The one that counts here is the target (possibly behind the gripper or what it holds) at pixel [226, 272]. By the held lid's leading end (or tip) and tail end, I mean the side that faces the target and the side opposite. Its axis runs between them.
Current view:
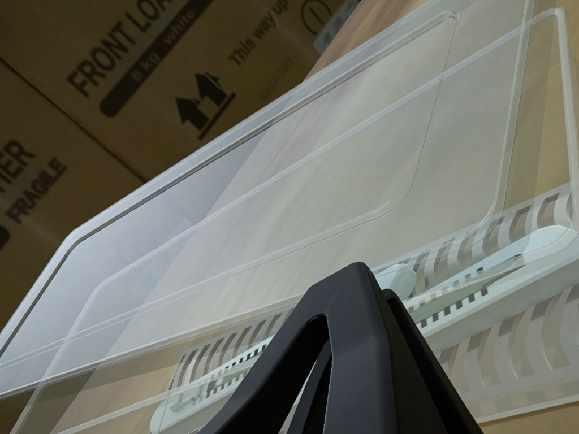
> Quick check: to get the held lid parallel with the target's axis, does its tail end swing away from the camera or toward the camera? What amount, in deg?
away, 1°
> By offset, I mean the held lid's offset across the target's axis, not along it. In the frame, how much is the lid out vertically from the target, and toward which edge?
2.5 mm, toward the bottom edge
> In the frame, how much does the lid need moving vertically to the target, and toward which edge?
2.5 mm, toward the top edge
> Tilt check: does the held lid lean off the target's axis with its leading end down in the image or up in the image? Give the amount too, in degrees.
up, 1°
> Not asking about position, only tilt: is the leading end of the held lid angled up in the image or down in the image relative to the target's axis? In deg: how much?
up, 1°
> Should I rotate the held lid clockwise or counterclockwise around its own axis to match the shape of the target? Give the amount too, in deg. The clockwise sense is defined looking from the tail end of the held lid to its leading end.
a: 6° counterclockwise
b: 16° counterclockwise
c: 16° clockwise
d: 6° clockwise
a
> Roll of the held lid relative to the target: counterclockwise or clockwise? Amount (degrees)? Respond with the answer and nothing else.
clockwise, 6°
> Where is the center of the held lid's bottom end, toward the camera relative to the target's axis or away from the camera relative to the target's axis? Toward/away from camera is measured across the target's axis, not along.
toward
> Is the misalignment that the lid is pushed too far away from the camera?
No
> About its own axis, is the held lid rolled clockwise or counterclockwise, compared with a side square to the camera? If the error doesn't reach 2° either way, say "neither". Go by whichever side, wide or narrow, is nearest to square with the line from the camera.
counterclockwise
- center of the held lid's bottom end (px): (185, 247)
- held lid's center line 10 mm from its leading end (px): (165, 230)
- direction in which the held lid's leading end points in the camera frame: [0.68, 0.62, 0.39]
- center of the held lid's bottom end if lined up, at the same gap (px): (185, 238)
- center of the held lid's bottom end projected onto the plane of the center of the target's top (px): (227, 281)
